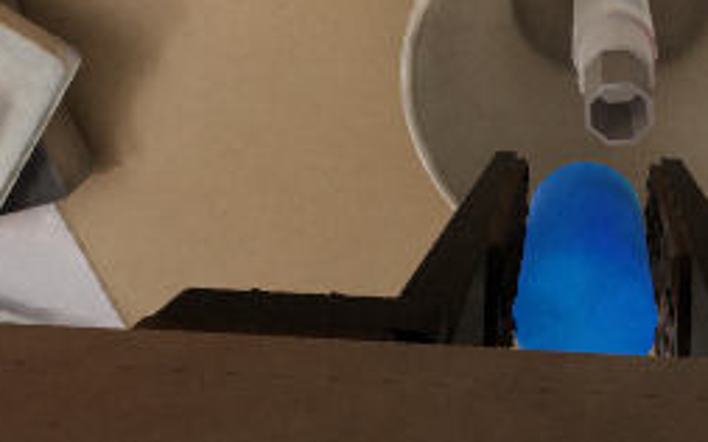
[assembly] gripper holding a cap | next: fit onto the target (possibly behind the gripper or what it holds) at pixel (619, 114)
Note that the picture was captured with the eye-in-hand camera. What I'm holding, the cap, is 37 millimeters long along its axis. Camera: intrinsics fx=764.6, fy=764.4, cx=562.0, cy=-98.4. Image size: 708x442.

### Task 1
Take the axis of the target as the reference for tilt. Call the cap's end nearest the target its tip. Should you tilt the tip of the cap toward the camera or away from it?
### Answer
toward
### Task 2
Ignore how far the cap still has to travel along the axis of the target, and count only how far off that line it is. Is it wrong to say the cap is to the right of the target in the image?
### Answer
Yes
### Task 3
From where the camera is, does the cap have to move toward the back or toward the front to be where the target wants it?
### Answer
front
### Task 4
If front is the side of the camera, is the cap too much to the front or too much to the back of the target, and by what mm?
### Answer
Too much to the back, 2.8 mm.
